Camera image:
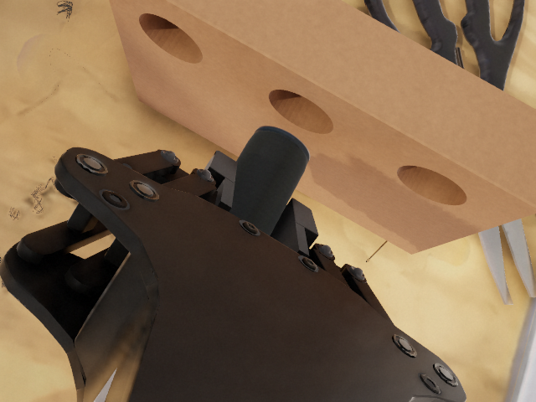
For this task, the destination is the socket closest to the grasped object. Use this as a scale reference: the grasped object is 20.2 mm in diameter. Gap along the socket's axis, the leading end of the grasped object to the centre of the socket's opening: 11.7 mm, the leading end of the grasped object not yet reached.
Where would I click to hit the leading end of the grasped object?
(282, 145)

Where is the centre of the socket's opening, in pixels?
(300, 112)

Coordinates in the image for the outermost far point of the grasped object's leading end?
(276, 156)

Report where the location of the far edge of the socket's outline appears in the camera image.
(294, 124)

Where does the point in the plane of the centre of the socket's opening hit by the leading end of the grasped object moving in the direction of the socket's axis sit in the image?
(299, 115)

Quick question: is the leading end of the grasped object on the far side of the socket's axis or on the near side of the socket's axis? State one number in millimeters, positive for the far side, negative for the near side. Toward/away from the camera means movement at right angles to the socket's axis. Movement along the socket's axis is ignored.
2

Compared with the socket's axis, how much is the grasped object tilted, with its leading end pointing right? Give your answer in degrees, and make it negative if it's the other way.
0

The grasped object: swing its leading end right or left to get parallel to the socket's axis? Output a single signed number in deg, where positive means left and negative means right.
0

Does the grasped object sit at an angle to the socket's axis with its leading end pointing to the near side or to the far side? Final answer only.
far side
